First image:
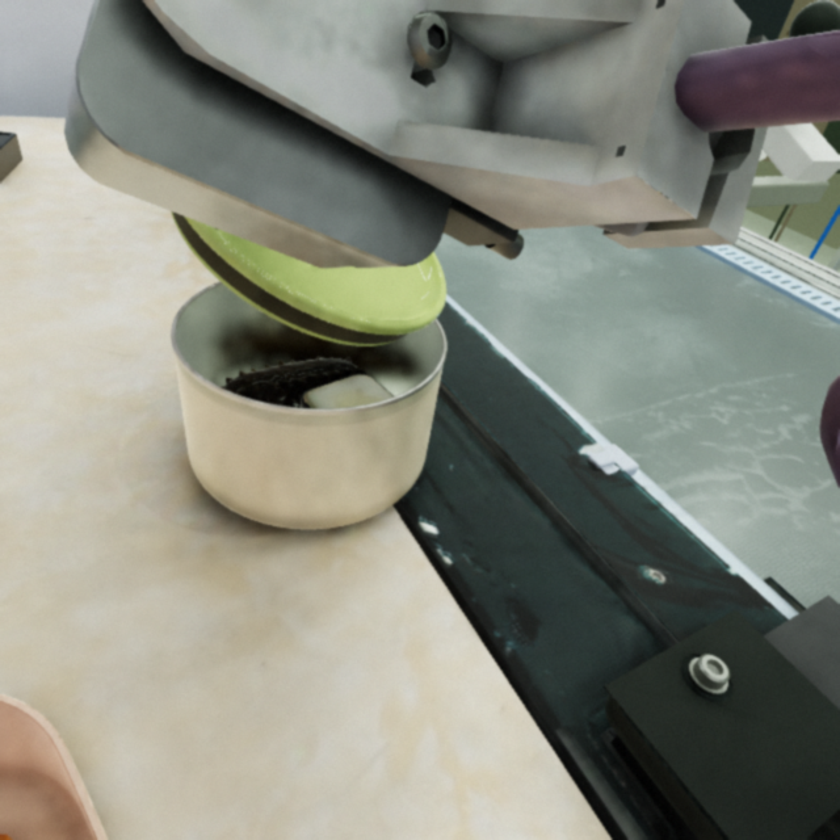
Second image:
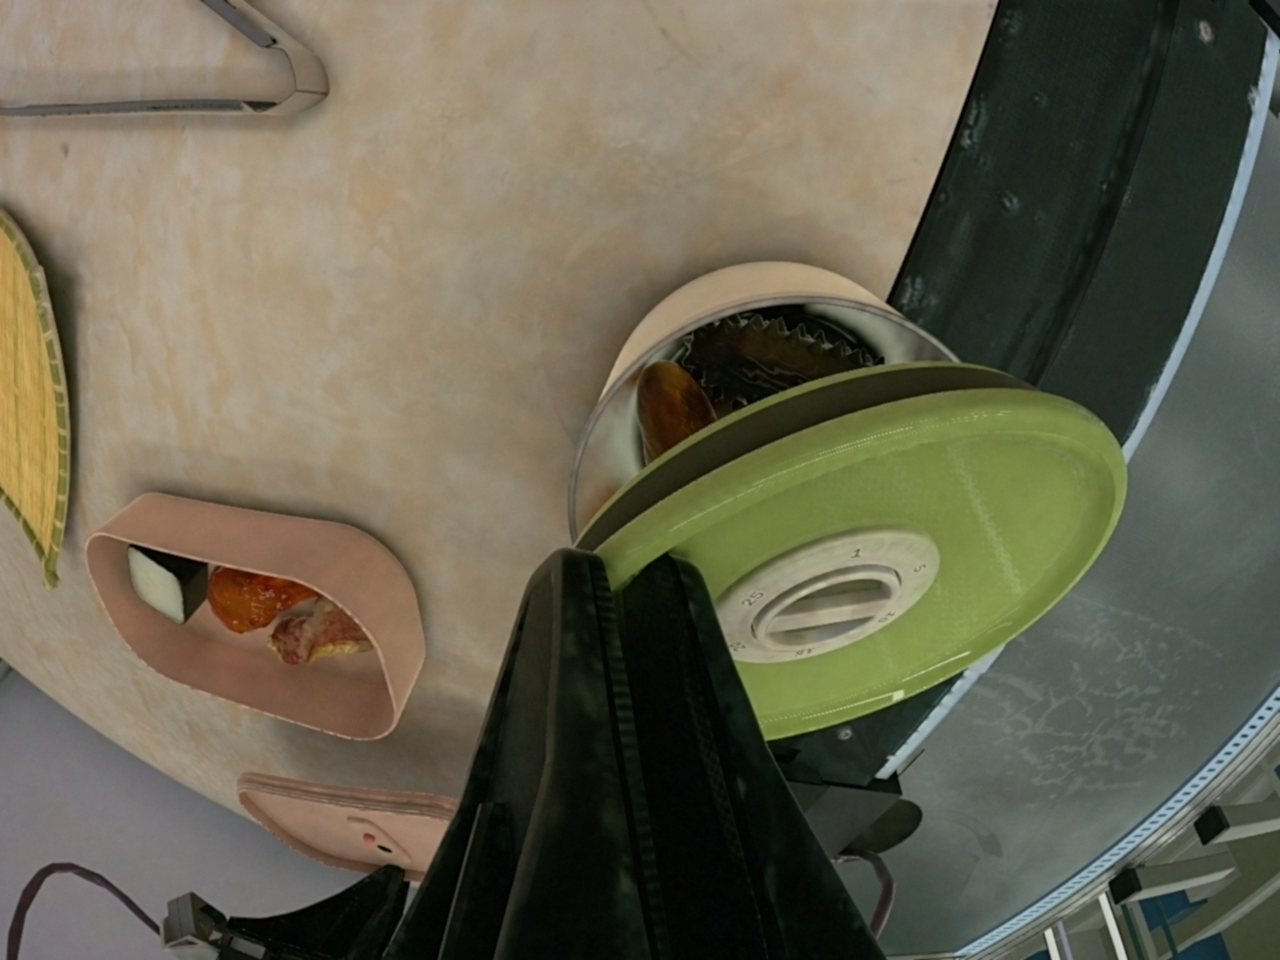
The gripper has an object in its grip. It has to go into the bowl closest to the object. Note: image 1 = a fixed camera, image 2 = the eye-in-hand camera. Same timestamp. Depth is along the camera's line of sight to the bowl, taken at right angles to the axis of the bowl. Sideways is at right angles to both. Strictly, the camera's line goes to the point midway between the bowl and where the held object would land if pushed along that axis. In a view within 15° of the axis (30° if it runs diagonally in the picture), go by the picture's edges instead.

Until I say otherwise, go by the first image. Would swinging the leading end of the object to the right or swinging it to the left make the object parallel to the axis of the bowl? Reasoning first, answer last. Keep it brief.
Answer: Leading end at (305, 248)
10 mm back along its center line: (316, 229)
If it were straight, that would be at (306, 224)
The difference has a component of 10.3 px to the right
At about 2.59 px/mm, that's 10.3 / 2.59 = 4.0 mm
Its back end leans asin(4.0 / 10) = 24° that way, so its leading end points to the left
Final answer: right

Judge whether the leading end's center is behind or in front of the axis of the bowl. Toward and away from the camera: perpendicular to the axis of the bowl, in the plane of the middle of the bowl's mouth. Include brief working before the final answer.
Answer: The first image: leading end at (305, 248), bowl at (314, 329)
The second image: leading end at (829, 573), bowl at (794, 524)
Let g be the gap along the axis, d the offset away from the first image's camera, and s the offset to the right in the first image
s ≈ -5.0 mm
In the first image it looks 32.1 mm out along the axis: 0.86 g + 0.51 d + 0.01 s = 32.1
In the second image it looks 4.4 mm across the axis (right is positive): 0.86 d + 0.5 s = 4.4
Solving: g = 32.6 mm, d = 8.0 mm
Final answer: behind

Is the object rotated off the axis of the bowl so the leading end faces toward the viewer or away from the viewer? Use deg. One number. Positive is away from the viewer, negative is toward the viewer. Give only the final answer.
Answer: 8
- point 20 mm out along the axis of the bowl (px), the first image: (316, 287)
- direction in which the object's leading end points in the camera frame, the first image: [-0.54, 0.61, 0.58]
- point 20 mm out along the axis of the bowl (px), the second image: (807, 572)
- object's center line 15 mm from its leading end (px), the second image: (854, 639)
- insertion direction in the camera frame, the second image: [0.08, -0.47, 0.88]
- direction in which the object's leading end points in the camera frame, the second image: [-0.15, -0.75, 0.64]
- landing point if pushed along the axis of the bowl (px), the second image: (804, 492)
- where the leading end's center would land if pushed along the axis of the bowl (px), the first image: (303, 319)

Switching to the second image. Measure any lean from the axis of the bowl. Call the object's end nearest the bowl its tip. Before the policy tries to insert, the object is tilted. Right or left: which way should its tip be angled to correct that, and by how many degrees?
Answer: Right, 4 degrees

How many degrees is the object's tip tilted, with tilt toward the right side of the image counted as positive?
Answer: -4°
